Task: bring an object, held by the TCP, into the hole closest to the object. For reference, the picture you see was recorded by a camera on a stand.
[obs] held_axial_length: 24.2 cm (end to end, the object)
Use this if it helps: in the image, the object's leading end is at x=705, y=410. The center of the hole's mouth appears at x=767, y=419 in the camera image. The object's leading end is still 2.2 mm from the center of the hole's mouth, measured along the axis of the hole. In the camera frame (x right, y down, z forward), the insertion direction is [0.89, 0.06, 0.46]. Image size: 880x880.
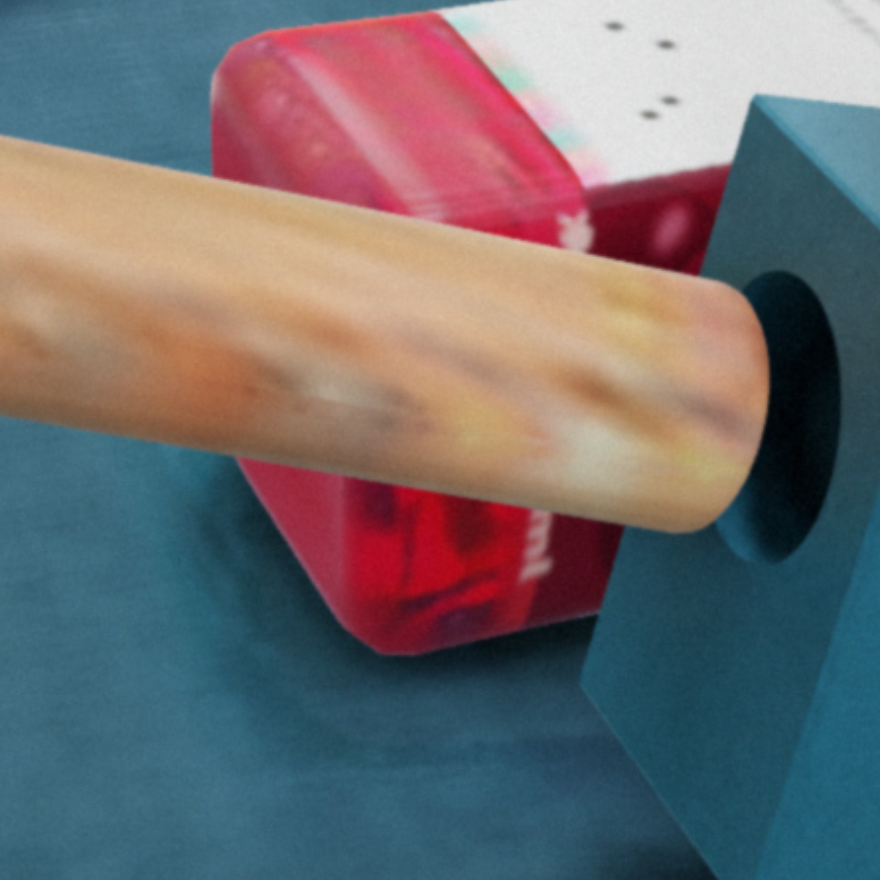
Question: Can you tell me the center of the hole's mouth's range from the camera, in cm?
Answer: 42.2 cm
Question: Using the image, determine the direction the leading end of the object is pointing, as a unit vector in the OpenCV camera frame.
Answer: [0.85, 0.15, 0.50]
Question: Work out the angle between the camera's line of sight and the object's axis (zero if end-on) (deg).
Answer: 60°
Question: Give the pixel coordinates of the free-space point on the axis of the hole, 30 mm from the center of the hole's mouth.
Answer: x=494, y=398
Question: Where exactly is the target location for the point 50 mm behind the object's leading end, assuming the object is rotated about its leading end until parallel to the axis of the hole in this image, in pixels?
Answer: x=244, y=375
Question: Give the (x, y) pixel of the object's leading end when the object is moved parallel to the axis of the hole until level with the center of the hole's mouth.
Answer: x=724, y=411
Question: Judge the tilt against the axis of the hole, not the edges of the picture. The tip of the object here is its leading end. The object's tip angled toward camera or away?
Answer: away
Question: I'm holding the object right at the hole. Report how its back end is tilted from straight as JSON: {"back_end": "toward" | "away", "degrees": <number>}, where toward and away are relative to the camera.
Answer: {"back_end": "toward", "degrees": 3}
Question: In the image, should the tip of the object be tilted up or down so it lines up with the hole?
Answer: up
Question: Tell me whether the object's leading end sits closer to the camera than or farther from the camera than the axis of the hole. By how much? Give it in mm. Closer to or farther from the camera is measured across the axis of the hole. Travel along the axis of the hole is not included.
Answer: farther, 9 mm
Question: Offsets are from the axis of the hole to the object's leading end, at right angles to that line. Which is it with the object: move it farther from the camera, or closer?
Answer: Move it closer to the camera, 9 mm.
